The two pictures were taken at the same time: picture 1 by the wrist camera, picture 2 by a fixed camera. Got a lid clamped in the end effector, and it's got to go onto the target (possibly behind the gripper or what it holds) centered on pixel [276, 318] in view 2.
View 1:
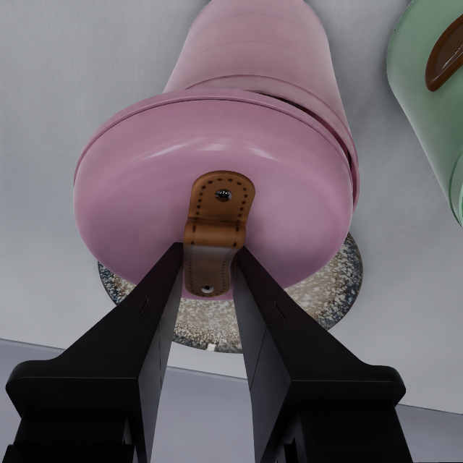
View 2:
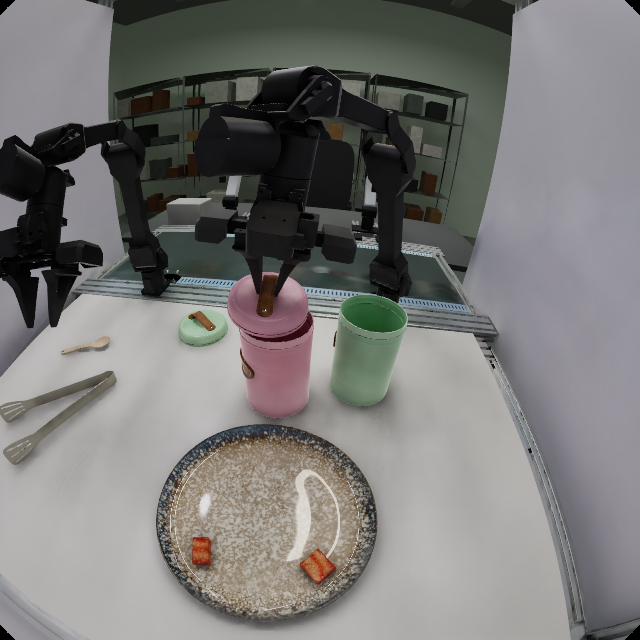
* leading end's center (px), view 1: (214, 202)
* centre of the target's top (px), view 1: (243, 197)
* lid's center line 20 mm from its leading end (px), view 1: (214, 241)
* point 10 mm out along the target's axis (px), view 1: (242, 211)
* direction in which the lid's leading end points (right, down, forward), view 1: [-0.01, -0.81, 0.58]
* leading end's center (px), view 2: (267, 306)
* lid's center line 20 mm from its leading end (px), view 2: (268, 295)
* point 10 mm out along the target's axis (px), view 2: (276, 312)
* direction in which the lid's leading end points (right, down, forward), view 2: [-0.18, 0.68, 0.71]
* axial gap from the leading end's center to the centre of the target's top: 0.015 m
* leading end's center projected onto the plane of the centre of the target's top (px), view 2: (268, 315)
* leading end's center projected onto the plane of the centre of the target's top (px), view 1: (218, 181)
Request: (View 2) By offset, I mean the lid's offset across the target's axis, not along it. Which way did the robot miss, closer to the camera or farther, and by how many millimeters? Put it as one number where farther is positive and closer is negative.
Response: +9 mm
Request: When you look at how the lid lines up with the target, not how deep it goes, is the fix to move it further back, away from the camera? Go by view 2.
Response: No
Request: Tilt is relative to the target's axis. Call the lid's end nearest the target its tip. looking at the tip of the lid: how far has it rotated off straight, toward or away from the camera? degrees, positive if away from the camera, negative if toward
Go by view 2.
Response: +11°
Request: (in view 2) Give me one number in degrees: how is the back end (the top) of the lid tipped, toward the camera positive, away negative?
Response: +11°
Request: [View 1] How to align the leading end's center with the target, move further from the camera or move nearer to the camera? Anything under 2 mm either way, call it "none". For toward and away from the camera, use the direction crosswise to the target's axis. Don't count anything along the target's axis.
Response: further
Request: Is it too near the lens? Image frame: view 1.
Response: Yes
